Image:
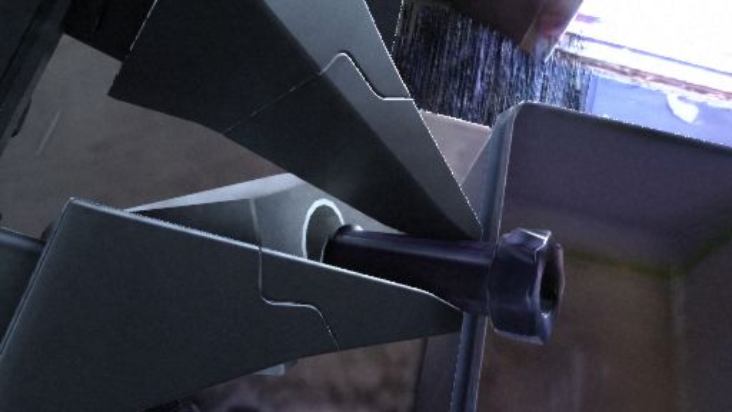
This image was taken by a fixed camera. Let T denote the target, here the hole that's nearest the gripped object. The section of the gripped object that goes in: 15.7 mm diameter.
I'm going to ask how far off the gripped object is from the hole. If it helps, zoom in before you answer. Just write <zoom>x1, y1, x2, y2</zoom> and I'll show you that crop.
<zoom>290, 42, 660, 412</zoom>
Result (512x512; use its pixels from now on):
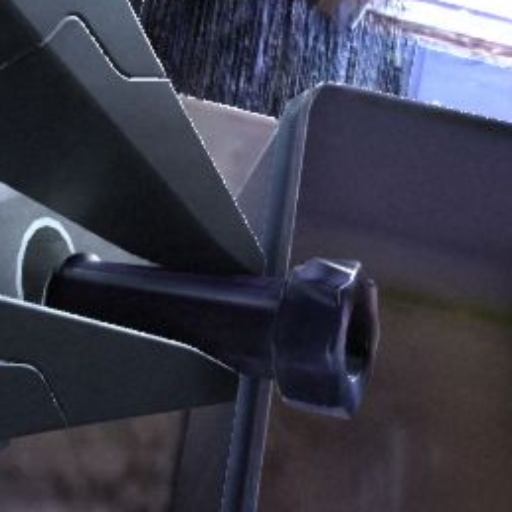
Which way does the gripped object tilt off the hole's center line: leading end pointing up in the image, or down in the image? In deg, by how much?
8° up
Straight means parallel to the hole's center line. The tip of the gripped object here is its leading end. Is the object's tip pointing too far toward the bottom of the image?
No
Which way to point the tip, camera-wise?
Toward the camera.
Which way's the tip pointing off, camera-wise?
Away from the camera.
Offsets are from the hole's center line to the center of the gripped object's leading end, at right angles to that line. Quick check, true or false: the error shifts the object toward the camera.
False
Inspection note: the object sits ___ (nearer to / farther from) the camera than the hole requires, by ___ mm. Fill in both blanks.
Farther from, 1.8 mm
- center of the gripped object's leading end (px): (72, 300)
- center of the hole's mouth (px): (50, 281)
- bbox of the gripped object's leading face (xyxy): [40, 252, 101, 348]
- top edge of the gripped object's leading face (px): (75, 251)
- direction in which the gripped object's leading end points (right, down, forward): [-0.80, -0.05, 0.60]
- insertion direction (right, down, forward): [-0.90, 0.08, 0.42]
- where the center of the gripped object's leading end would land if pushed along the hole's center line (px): (57, 300)
